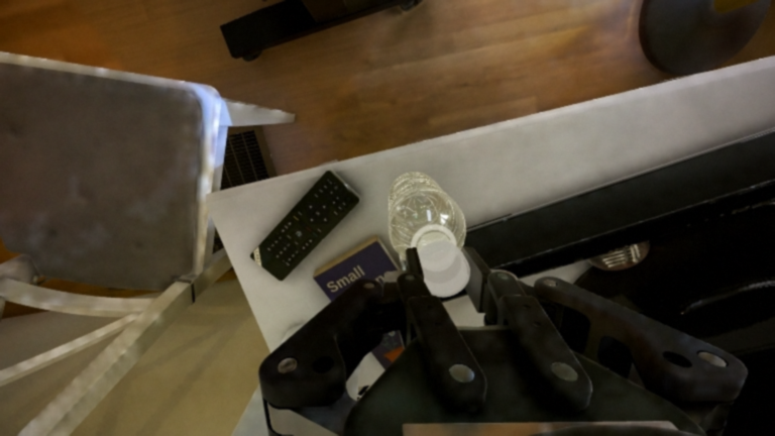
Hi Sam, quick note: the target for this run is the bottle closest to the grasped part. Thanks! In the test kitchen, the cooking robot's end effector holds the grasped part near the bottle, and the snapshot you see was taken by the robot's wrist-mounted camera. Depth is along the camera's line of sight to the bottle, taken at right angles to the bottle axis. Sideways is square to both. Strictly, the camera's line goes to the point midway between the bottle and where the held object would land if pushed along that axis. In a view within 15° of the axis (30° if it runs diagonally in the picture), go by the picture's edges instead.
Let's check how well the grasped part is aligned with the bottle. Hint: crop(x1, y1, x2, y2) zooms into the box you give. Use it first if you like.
crop(400, 200, 510, 310)
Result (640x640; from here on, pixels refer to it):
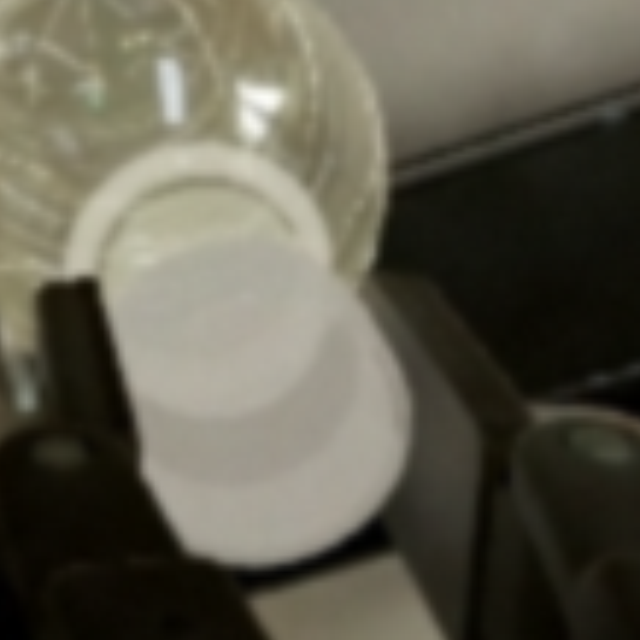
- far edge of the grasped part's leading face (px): (281, 492)
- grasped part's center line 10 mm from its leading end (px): (253, 419)
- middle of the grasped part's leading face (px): (234, 373)
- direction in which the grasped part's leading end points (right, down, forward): [0.00, -0.28, 0.96]
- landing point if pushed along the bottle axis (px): (207, 306)

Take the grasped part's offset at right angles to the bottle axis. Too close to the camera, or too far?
Too close.
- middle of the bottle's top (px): (218, 321)
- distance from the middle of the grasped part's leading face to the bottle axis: 2.2 mm
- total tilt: 1 deg
